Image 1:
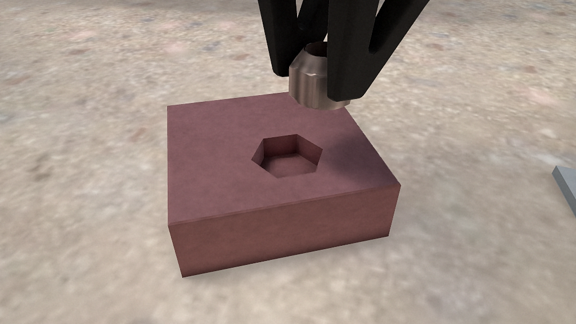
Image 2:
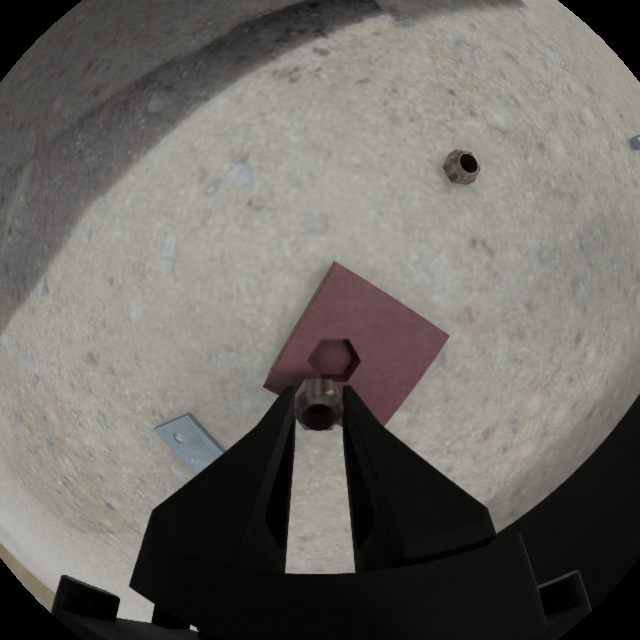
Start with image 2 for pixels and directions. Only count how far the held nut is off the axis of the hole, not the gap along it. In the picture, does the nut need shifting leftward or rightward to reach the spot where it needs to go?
It needs shifting rightward.
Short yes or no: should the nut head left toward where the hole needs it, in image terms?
No
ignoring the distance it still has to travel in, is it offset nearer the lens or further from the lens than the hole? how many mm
further from the lens, 7.0 mm
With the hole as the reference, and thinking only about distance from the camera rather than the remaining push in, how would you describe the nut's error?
Further from the camera than the target
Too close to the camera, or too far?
Too far.
